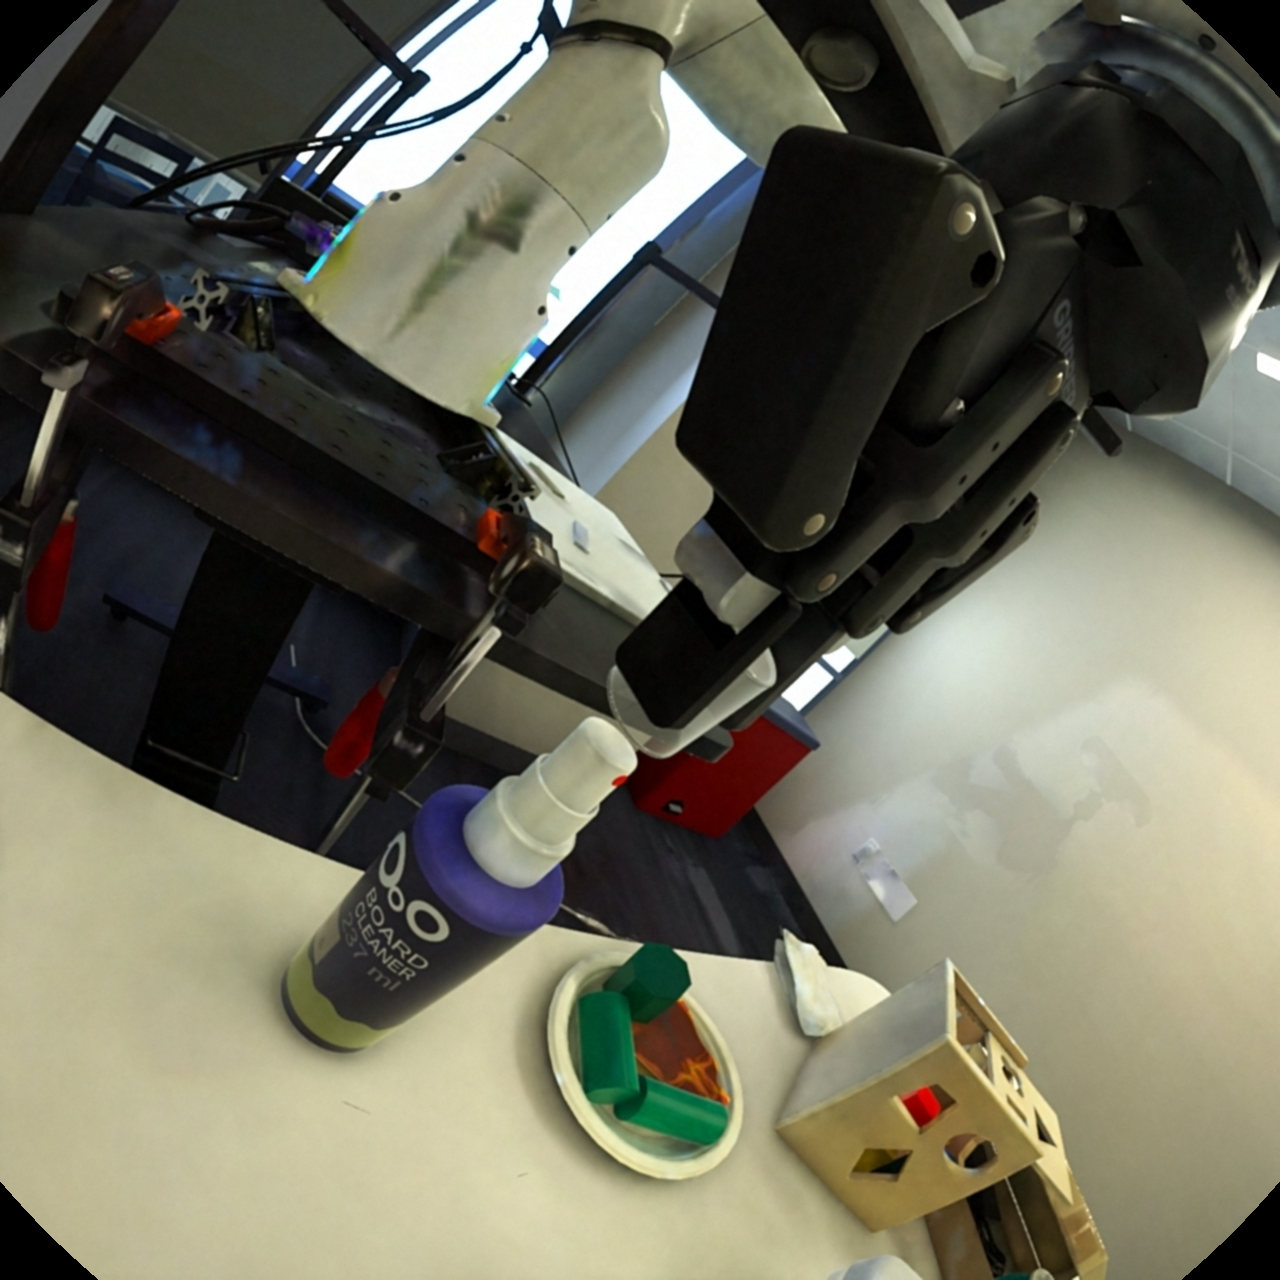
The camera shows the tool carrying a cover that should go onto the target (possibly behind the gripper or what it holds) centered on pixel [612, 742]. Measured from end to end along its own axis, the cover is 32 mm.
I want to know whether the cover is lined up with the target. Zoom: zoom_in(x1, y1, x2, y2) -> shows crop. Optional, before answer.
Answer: zoom_in(550, 620, 730, 800)
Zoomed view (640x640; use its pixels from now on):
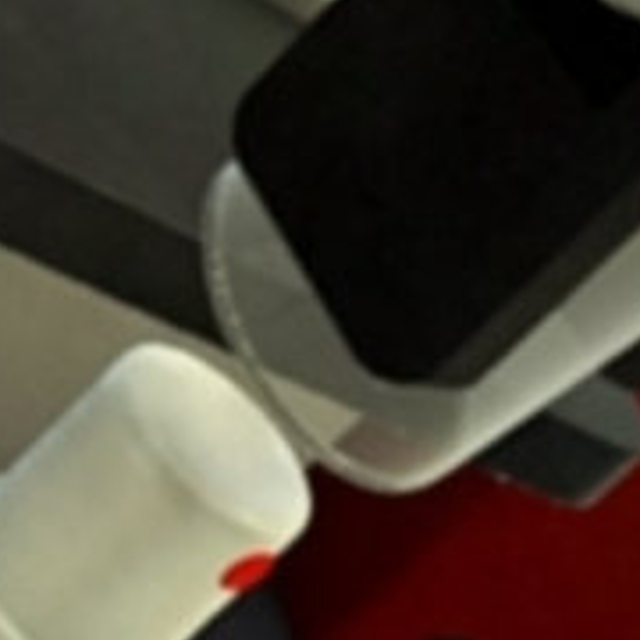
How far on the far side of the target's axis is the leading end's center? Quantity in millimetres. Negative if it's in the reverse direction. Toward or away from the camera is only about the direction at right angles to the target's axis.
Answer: -1.8
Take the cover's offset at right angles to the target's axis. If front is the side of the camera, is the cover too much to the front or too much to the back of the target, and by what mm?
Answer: Too much to the front, 1.8 mm.
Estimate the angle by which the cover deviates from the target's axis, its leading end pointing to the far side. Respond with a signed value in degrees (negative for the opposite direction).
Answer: 14
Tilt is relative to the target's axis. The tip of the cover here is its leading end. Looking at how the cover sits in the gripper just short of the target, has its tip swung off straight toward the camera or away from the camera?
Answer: Its tip has swung 14° away from the camera.
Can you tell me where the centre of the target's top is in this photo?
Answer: (222, 433)
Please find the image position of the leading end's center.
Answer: (338, 315)
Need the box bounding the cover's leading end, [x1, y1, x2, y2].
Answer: [201, 146, 462, 492]
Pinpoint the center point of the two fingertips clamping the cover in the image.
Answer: (452, 265)
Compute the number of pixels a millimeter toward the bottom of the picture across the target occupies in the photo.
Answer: 14.1
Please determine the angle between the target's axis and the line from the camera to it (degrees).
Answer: 66
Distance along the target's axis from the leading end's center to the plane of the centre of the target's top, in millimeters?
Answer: 13.1 mm
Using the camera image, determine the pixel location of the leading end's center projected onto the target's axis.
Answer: (347, 312)
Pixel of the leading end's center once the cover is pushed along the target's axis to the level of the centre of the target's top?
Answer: (212, 438)
